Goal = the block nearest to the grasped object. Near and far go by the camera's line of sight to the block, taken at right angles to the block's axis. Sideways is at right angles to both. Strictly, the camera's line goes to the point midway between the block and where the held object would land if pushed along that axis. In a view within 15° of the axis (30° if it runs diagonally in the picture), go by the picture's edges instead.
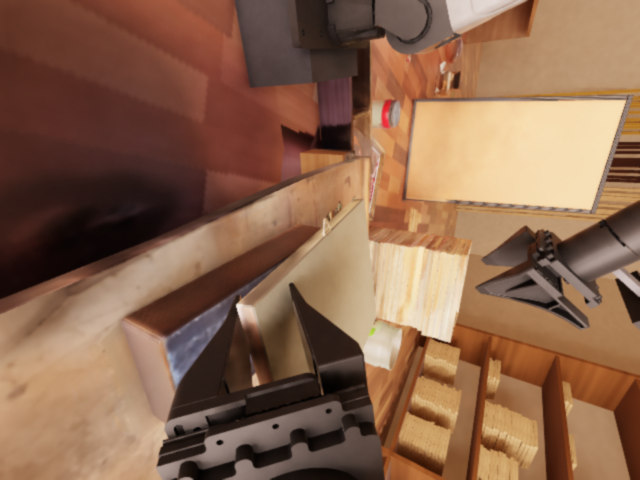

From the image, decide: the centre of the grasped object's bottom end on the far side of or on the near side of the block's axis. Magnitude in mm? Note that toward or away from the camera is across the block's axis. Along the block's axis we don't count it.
5 mm to the far side

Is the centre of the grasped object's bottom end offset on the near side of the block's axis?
no

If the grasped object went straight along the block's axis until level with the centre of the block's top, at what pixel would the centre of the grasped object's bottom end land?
(283, 296)

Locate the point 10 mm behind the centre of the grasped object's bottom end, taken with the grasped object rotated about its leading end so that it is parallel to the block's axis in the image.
(337, 314)

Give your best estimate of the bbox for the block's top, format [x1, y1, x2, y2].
[158, 226, 331, 444]

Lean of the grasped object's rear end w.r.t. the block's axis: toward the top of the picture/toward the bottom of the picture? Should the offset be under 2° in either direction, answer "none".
up

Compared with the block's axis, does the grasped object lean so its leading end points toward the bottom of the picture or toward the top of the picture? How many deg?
10° down

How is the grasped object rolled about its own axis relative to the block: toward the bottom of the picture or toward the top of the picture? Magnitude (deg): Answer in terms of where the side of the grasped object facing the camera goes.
1° down

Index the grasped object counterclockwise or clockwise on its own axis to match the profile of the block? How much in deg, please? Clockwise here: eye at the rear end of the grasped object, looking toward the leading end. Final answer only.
1° clockwise

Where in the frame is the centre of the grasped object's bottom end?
(328, 311)

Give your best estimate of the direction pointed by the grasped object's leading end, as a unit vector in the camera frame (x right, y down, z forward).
[-0.91, -0.01, 0.43]

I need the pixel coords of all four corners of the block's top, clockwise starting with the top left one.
(158, 341), (330, 226), (331, 295), (188, 444)

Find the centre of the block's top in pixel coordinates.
(276, 309)

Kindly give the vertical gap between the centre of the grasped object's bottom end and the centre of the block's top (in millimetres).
53
